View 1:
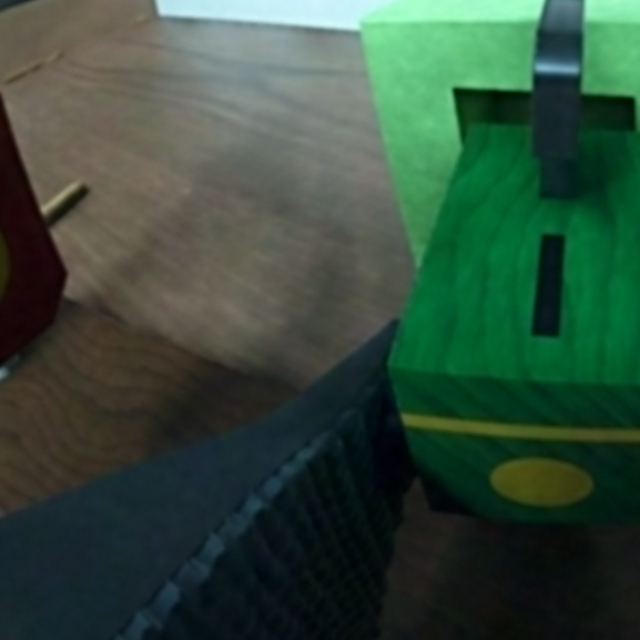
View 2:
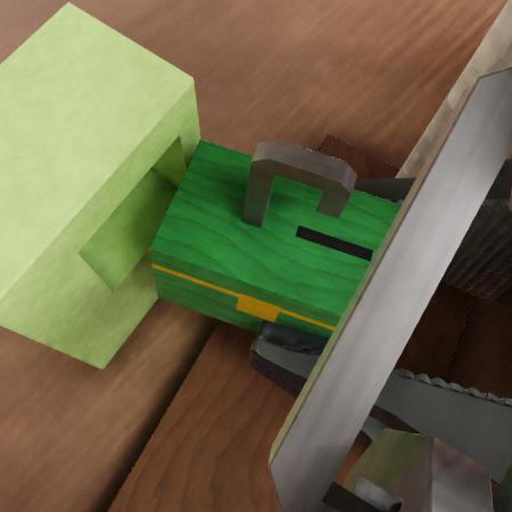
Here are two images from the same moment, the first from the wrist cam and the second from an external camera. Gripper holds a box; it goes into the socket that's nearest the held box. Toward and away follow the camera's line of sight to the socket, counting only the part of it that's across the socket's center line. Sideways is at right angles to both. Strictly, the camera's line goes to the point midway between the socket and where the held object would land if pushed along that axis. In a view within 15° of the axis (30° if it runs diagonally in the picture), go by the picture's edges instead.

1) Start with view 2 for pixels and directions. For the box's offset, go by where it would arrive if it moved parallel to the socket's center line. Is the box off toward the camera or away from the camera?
away from the camera
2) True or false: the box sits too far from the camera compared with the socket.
True
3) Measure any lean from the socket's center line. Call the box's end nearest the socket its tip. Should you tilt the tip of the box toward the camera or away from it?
away
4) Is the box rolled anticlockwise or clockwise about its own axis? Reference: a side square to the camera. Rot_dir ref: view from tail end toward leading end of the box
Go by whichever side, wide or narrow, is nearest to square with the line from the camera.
clockwise
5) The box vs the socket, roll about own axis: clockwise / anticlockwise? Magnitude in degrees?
7 degrees clockwise
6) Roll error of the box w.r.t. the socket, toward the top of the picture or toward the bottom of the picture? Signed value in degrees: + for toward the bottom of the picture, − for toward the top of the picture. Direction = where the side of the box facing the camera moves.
-7
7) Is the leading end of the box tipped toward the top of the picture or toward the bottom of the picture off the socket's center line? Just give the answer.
down
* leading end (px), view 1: (559, 208)
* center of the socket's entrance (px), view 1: (547, 181)
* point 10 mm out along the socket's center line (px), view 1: (529, 208)
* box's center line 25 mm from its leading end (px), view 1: (552, 301)
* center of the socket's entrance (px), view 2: (143, 219)
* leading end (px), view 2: (177, 221)
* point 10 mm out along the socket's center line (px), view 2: (174, 240)
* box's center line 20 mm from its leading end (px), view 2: (249, 246)
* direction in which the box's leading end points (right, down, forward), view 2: [-0.95, -0.31, 0.09]
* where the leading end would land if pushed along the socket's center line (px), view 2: (156, 207)
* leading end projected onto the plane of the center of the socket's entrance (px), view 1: (571, 188)
